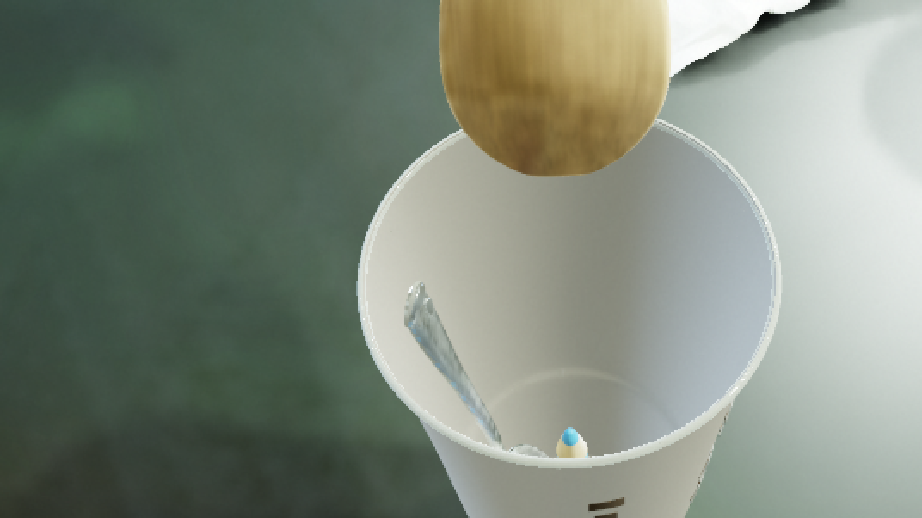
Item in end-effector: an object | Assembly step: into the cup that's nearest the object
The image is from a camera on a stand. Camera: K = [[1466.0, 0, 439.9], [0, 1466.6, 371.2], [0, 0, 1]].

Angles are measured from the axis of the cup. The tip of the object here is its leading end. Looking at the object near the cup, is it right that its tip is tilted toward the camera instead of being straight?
Yes
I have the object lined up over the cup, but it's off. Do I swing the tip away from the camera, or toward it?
Away from the camera.
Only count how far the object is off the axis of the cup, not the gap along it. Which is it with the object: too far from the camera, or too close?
Too far from the camera, 13.9 mm.
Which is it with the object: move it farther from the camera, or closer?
Move it closer to the camera, 13.9 mm.
